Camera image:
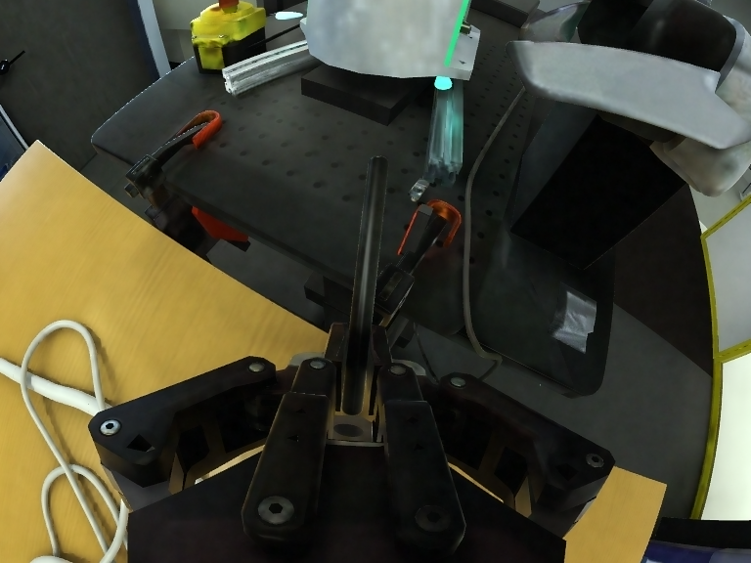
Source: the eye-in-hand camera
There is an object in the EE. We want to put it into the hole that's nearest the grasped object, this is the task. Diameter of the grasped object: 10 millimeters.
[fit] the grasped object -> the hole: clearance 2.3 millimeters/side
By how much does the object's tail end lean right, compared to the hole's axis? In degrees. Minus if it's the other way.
-3
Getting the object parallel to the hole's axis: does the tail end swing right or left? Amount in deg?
3 deg right
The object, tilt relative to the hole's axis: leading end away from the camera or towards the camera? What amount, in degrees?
0 deg
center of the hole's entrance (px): (348, 430)
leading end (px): (351, 413)
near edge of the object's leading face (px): (350, 417)
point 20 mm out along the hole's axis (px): (354, 392)
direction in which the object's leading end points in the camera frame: [-0.11, 0.99, -0.04]
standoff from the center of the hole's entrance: 8.7 mm
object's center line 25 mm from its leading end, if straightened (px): (359, 364)
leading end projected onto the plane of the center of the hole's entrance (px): (348, 429)
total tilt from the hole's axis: 3 deg
